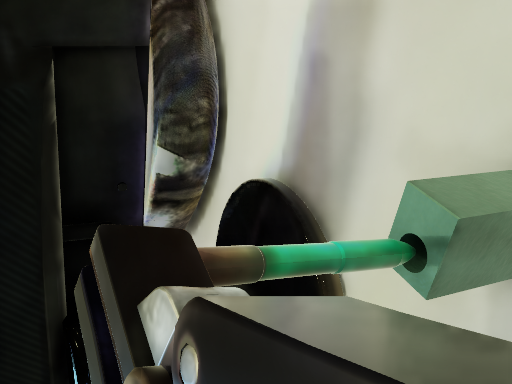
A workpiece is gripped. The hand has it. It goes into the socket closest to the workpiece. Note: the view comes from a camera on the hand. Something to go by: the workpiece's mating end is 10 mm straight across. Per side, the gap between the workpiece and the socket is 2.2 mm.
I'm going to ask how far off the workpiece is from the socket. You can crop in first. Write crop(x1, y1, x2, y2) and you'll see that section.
crop(300, 180, 450, 330)
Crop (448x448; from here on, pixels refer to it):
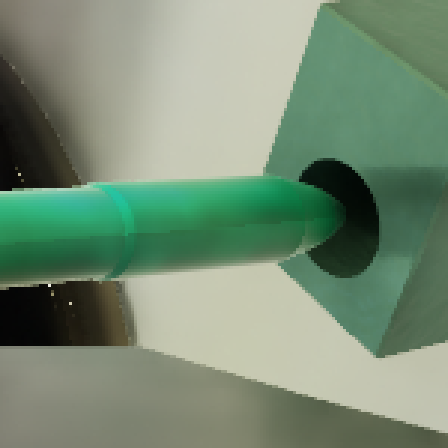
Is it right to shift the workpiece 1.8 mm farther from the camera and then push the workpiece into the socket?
No. Swing the workpiece's tail end 4° down in the image and 13° farther from the camera, pivoting on its leading end. Then make that move, and slide it straight in.
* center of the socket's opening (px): (334, 218)
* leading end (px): (337, 213)
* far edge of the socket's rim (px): (294, 225)
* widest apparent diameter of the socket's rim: 121 px
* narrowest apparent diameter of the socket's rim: 84 px
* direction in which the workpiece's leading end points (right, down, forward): [0.78, 0.03, 0.63]
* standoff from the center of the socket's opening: 1.2 mm
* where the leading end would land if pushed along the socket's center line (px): (344, 212)
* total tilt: 14°
